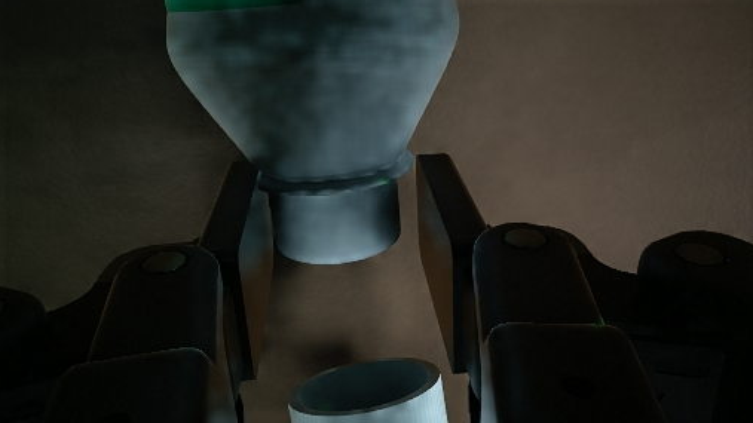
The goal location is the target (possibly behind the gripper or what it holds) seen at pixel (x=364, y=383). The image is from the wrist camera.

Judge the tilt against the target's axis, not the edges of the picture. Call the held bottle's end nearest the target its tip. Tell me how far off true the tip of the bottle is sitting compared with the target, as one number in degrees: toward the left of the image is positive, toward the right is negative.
3°

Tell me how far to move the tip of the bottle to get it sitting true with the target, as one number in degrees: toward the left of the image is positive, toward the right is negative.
-3°

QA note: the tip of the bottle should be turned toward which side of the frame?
Right

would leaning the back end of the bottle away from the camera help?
yes

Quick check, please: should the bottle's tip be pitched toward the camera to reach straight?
Yes
